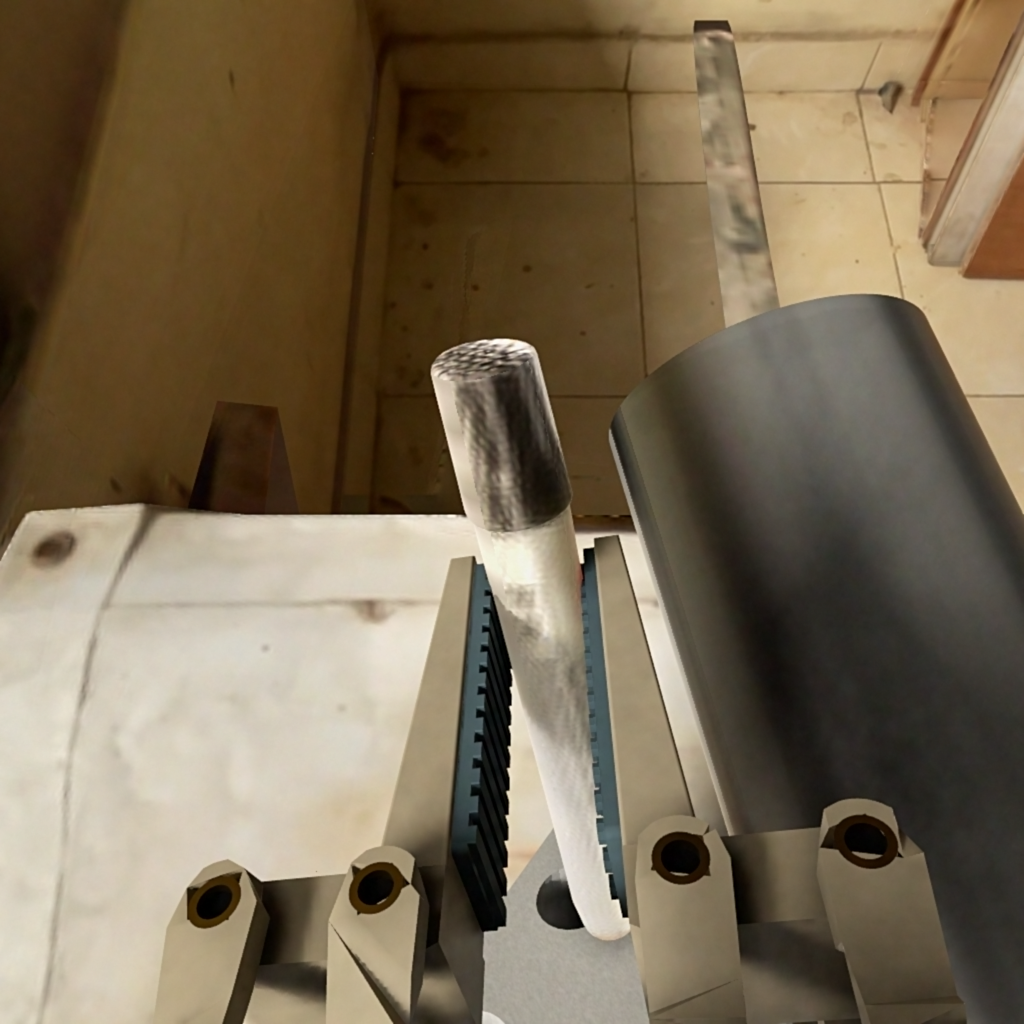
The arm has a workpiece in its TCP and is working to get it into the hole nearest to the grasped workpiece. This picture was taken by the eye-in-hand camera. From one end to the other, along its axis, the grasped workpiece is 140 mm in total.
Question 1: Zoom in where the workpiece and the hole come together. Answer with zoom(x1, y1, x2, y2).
zoom(430, 654, 800, 1024)
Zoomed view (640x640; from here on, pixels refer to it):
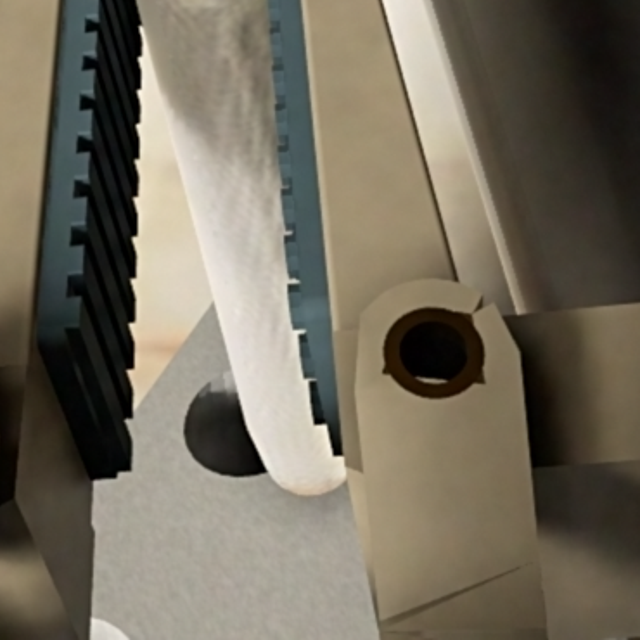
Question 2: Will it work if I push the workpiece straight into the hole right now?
No. Tilt the workpiece's rear end 2 degrees right and 9 degrees away from the camera, pivoting on its leading end. Move the workpiece 8.1 mm left and 10.1 mm away from the camera. Then push it straight in.
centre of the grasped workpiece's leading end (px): (310, 451)
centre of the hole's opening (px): (244, 420)
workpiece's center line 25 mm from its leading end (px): (284, 336)
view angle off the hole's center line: 42 degrees
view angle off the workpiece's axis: 31 degrees
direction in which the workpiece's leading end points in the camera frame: [0.19, 0.82, 0.54]
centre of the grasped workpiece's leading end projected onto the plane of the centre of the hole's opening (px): (313, 471)
